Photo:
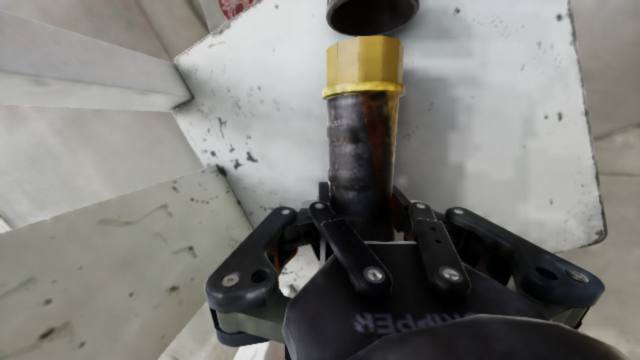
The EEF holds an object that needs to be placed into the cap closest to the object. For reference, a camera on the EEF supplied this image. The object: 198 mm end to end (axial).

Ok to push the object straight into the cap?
No. Shift the object 3.6 mm right and 0.9 mm away from the camera. Then guide it straight in.

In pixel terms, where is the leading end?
(363, 51)

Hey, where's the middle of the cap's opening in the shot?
(370, 18)

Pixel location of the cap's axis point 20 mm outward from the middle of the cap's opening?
(369, 56)

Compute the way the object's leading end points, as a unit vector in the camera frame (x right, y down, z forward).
[-0.03, -0.97, -0.23]

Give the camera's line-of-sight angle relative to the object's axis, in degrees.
72.8 deg

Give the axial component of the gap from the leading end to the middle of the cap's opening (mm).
17.6 mm

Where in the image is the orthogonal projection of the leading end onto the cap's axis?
(369, 51)

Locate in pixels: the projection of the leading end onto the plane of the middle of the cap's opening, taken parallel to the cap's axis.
(364, 18)

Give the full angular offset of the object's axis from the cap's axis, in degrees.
0.8 deg
